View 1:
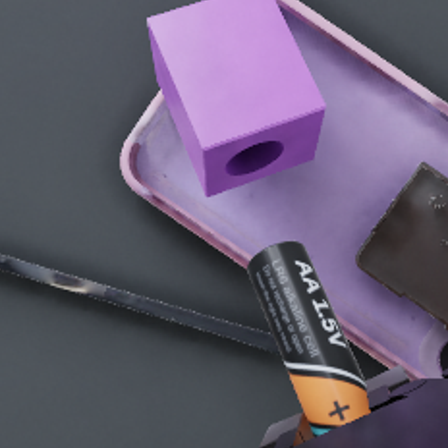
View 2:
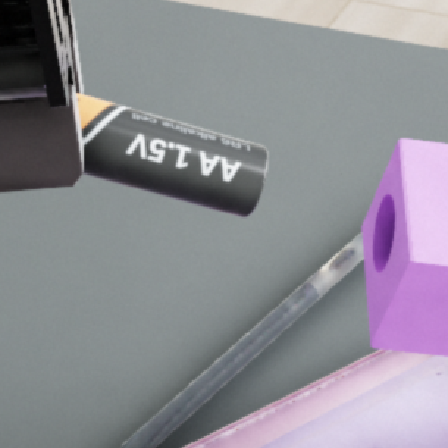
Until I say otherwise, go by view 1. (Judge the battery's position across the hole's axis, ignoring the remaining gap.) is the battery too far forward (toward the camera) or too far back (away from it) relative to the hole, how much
too far forward, 4.5 mm
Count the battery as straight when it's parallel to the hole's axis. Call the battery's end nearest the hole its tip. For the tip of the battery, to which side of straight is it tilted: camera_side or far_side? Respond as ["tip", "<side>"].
["tip", "far_side"]
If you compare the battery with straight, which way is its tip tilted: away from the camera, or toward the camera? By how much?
Away from the camera, 9.7 degrees
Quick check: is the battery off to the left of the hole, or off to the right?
It's off to the left.
